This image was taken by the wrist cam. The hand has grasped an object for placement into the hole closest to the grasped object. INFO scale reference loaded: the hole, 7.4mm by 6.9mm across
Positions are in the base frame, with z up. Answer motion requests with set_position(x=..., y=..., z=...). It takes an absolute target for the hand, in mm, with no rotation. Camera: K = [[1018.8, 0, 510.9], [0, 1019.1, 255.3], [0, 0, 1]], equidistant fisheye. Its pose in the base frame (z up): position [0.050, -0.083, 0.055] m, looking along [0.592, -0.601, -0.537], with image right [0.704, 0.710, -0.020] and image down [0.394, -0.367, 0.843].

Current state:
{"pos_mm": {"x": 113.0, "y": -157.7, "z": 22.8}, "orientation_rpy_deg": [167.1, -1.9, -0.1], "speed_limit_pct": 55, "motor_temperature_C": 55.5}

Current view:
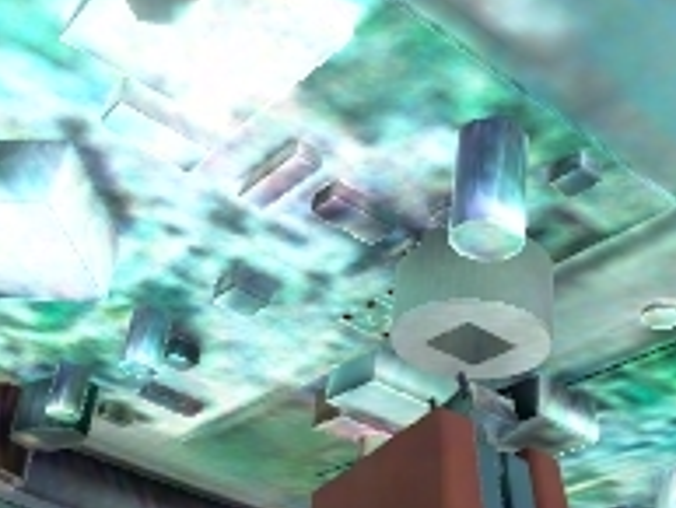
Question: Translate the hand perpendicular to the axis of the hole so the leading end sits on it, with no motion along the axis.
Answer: set_position(x=112.9, y=-157.6, z=22.8)
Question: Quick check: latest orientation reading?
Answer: [167.1, -1.9, -0.1]
